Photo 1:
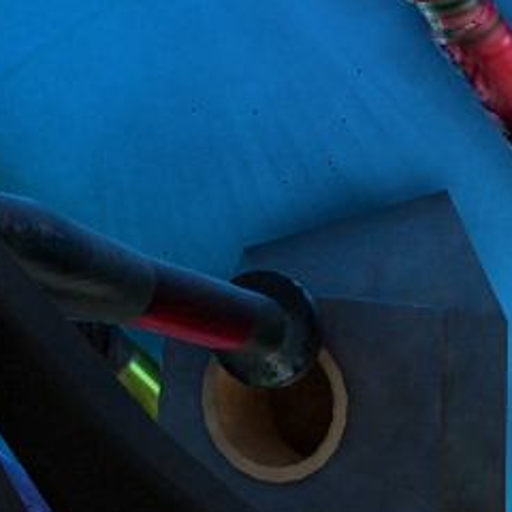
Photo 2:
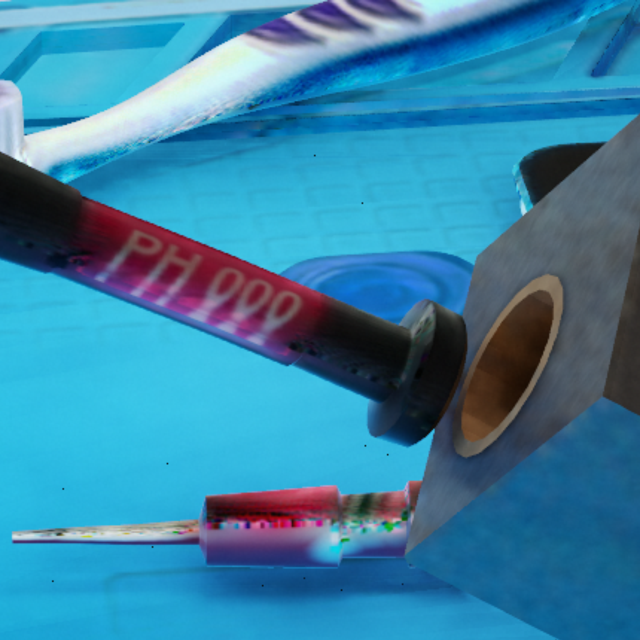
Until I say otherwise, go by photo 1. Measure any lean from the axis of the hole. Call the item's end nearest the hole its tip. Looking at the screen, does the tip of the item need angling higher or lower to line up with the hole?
Higher
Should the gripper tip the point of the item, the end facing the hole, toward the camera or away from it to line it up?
Away from it
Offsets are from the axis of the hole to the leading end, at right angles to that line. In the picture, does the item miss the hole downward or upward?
It misses upward in the picture.
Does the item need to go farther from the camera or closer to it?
Farther from the camera, by 1.3 mm.
